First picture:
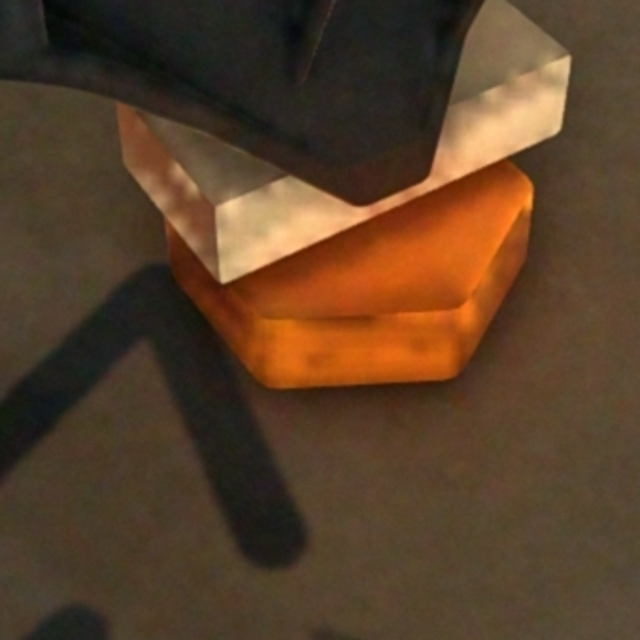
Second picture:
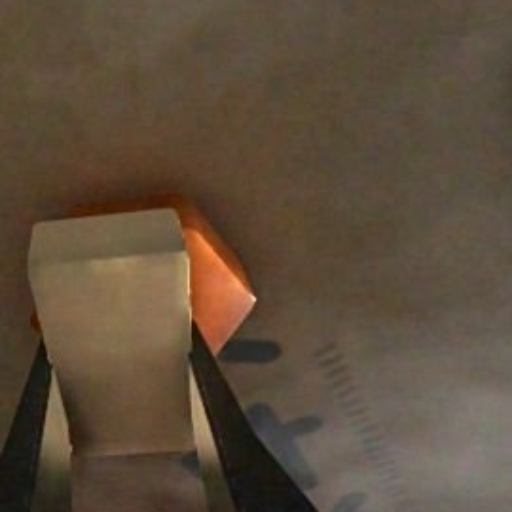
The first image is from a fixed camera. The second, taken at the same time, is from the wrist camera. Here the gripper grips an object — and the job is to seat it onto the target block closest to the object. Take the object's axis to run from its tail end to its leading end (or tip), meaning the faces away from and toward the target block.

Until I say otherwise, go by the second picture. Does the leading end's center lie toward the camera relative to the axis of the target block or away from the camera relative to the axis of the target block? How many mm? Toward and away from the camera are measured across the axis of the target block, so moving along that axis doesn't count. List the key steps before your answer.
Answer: The second picture: leading end at (117,318), target block at (140,314)
The first picture: leading end at (343,150), target block at (349,192)
Let g be the gap along the axis, d the offset away from the second picture's camera, and s the offset to the right in the second picture
s ≈ -5.3 mm
In the second picture it looks 0.4 mm out along the axis: 0.71 g + 0.7 d + 0.02 s = 0.4
In the first picture it looks 6.2 mm out along the axis: 0.73 g - 0.36 d - 0.58 s = 6.2
Solving: g = 3.1 mm, d = -2.4 mm
Final answer: Toward, 2.4 mm
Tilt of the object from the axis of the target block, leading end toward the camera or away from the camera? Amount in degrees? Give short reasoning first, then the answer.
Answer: Leading end at (117,318)
10 mm back along its center line: (120,352)
If it were straight, that would be at (120,352)
The difference has a component of 0.5 px toward the camera
At about 3.25 px/mm, that's 0.5 / 3.25 = 0.2 mm
Its tail end leans asin(0.2 / 10) = 1° that way, so its leading end points away from the camera
Final answer: Away, 1°
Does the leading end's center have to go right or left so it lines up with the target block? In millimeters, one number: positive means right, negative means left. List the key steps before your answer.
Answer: Leading end at (117,318), target block at (140,314)
Gap along the axis ≈ 3.0 mm
Pushed straight on, it lands at (117,308)
Its miss has a component of 22.6 px left
Scale that way ≈ 4.24 px/mm
Offset = 22.6 / 4.24 = 5.3 mm
Final answer: 5.3
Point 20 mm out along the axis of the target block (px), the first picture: (348,84)
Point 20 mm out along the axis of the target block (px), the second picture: (149,386)
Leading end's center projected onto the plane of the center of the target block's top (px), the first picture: (343,165)
